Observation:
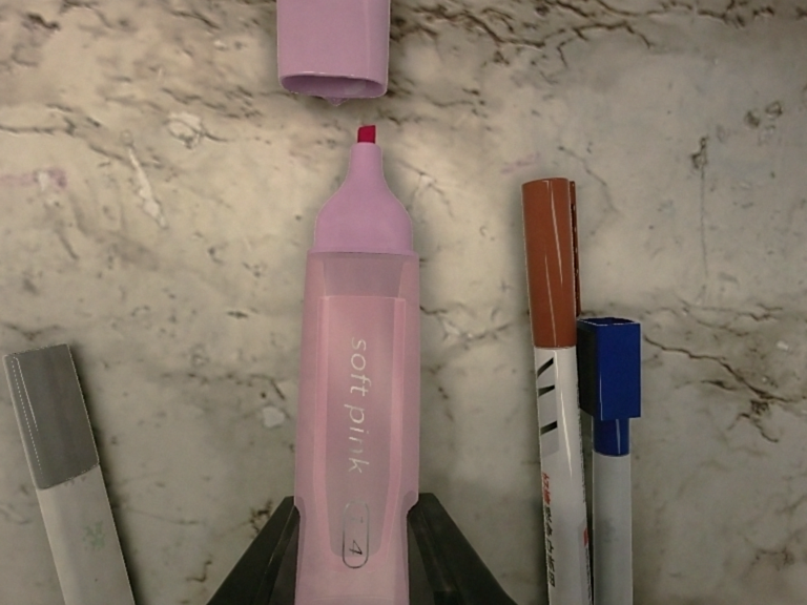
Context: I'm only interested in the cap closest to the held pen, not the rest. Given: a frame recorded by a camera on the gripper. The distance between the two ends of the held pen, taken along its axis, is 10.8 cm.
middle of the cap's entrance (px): [333, 87]
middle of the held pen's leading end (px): [367, 124]
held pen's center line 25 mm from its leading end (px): [364, 231]
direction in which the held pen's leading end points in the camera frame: [0.02, -1.00, 0.10]
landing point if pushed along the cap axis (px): [367, 91]
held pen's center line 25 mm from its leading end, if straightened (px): [365, 234]
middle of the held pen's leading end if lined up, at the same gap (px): [333, 120]
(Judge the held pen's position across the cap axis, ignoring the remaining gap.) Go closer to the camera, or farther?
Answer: Closer.
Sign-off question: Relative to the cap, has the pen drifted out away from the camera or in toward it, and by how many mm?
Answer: Out away from the camera, 2 mm
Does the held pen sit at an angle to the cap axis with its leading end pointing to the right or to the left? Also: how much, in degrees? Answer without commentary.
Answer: 1° right
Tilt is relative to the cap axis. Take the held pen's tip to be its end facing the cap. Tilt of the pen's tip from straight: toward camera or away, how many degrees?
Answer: Away, 12°
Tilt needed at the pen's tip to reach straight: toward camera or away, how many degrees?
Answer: Toward, 12°
